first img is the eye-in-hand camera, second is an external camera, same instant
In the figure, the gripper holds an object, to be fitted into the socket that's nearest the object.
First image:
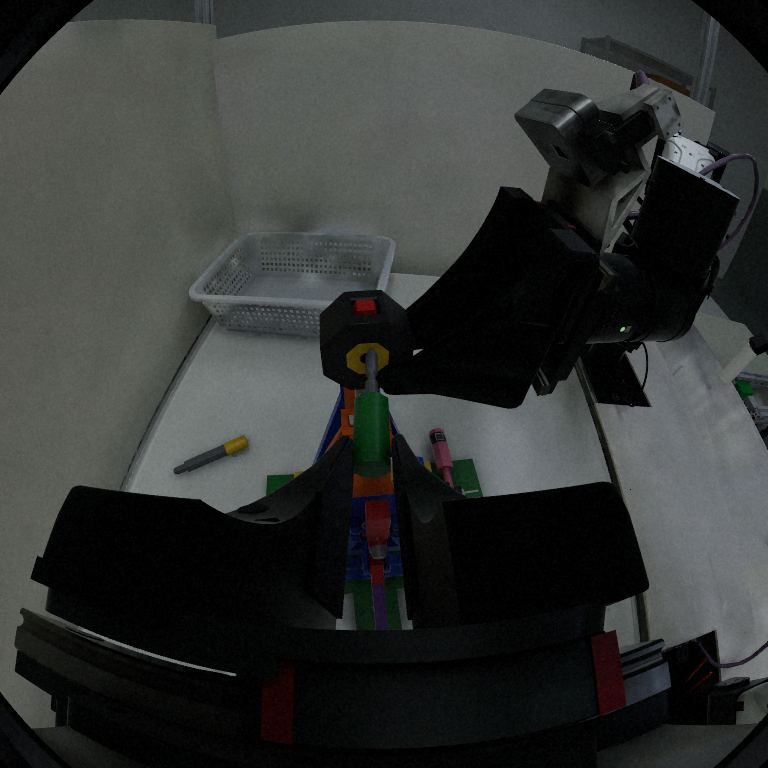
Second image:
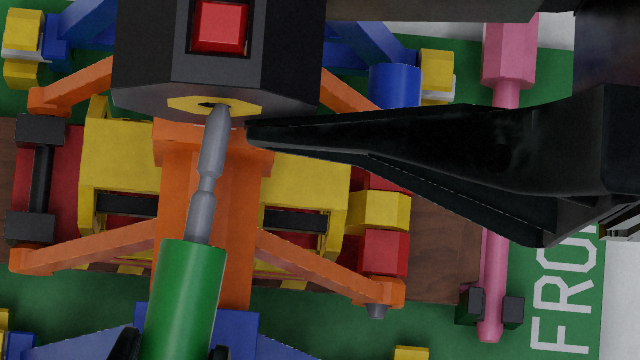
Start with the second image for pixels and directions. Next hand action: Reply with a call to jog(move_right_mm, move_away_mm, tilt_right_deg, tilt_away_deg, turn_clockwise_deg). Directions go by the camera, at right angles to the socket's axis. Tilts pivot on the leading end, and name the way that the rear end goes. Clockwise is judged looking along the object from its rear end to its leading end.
jog(-1.8, 7.0, 7, -1, 0)
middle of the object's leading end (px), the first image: (371, 349)
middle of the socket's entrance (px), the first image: (367, 358)
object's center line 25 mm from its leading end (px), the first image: (371, 387)
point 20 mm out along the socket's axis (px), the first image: (372, 387)
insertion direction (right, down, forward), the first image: [-0.14, -0.74, 0.65]
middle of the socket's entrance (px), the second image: (214, 106)
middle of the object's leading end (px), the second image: (222, 104)
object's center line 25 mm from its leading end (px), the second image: (201, 209)
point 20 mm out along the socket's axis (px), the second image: (208, 190)
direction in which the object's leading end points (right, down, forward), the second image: [0.18, -0.97, 0.14]
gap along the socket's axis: 0.8 mm
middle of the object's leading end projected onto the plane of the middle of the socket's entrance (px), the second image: (222, 100)
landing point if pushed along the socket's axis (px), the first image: (371, 348)

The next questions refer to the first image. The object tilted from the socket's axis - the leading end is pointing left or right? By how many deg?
7 deg right

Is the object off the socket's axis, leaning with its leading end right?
yes
